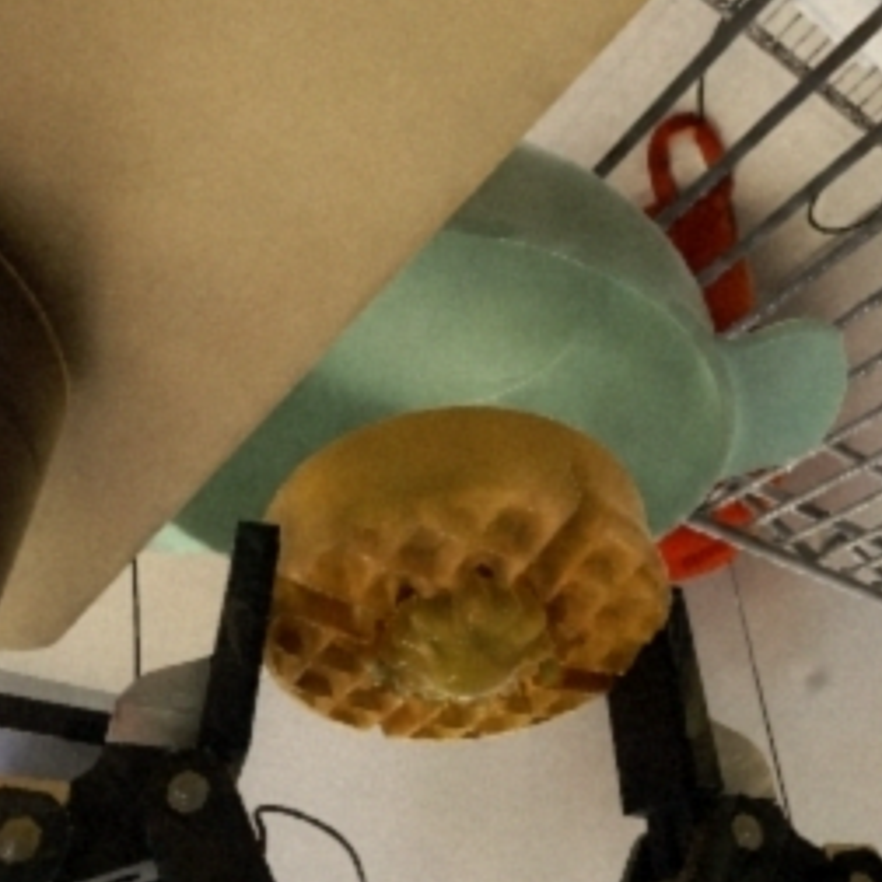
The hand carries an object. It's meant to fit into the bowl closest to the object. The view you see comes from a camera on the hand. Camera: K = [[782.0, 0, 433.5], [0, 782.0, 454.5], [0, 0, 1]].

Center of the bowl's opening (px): [417, 469]
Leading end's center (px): [453, 545]
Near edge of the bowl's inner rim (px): [415, 227]
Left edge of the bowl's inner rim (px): [124, 461]
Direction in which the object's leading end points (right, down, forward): [-0.09, -0.66, 0.75]
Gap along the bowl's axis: 13 mm
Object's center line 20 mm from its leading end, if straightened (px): [452, 643]
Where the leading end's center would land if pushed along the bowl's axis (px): [453, 492]
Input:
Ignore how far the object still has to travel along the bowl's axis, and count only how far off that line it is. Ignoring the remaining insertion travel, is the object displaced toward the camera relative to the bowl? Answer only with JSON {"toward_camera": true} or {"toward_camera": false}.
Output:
{"toward_camera": false}
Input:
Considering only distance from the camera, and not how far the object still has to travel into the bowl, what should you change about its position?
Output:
Move it closer to the camera
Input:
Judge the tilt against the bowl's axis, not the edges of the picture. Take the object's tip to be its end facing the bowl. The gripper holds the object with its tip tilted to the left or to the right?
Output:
The tip is tilted to the left.
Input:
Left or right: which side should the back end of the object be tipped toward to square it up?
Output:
Left
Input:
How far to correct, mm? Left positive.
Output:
7 mm
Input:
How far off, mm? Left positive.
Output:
-7 mm
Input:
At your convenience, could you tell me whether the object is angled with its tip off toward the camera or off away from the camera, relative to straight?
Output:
Away
